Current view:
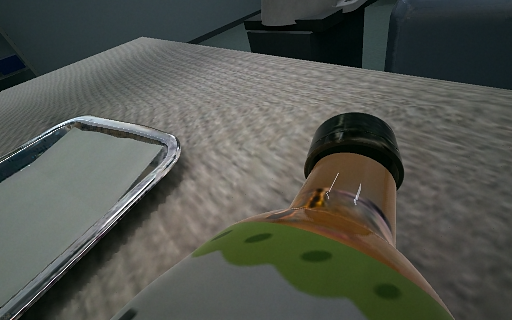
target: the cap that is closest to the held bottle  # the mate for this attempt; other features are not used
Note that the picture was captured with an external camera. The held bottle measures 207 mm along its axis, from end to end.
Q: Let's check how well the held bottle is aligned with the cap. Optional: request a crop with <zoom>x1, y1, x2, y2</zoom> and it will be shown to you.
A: <zoom>200, 60, 460, 320</zoom>
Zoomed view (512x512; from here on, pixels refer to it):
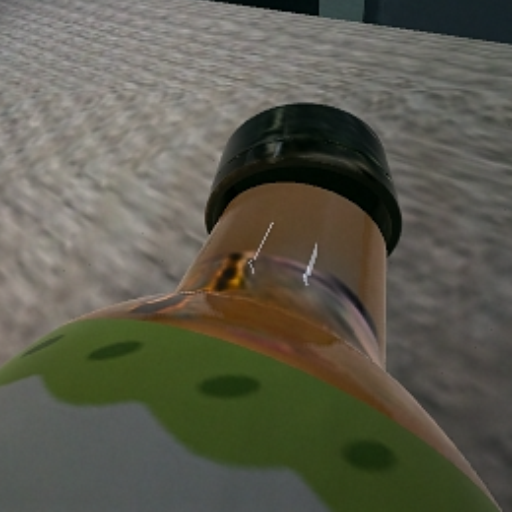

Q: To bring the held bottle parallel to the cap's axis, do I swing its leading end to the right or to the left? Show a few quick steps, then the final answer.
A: Leading end at [297, 244]
30 mm back along its center line: [247, 405]
If it were straight, that would be at [291, 421]
The difference has a component of 44.5 px to the left
At about 8.46 px/mm, that's 44.5 / 8.46 = 5.3 mm
Its rear end leans asin(5.3 / 30) = 10° that way, so its leading end points to the right
Answer: Left
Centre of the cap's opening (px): [296, 230]
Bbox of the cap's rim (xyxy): [212, 166, 391, 283]
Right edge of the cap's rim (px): [391, 235]
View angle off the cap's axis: 46°
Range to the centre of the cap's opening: 8.9 cm
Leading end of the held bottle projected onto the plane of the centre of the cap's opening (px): [297, 229]
